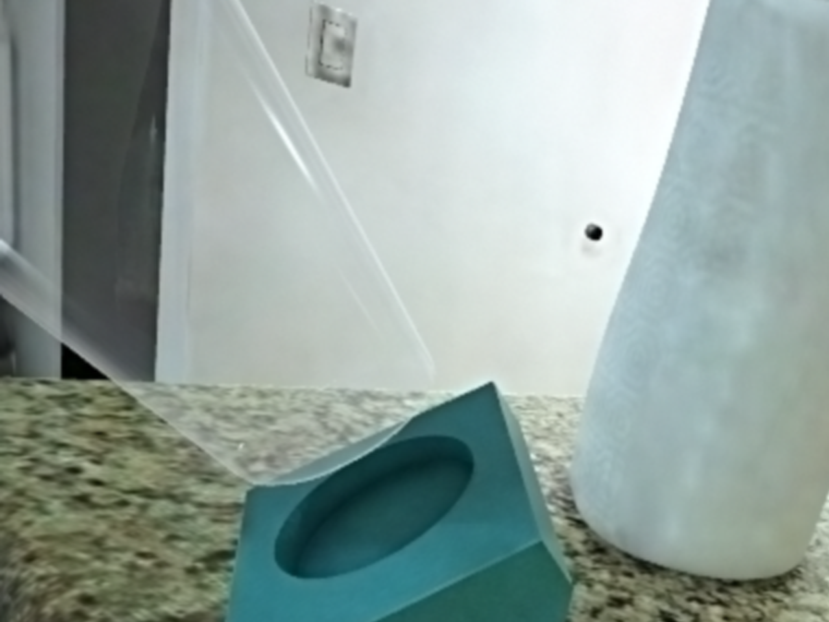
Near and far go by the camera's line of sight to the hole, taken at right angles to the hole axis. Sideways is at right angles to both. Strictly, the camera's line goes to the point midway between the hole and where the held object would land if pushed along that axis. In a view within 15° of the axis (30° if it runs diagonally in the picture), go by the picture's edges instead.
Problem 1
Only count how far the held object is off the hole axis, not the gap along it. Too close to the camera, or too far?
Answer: Too far.
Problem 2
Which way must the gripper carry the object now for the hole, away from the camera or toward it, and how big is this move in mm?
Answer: Toward the camera, 4 mm.
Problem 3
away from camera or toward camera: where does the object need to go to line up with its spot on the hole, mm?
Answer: toward camera, 4 mm
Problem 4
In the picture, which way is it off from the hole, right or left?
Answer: right
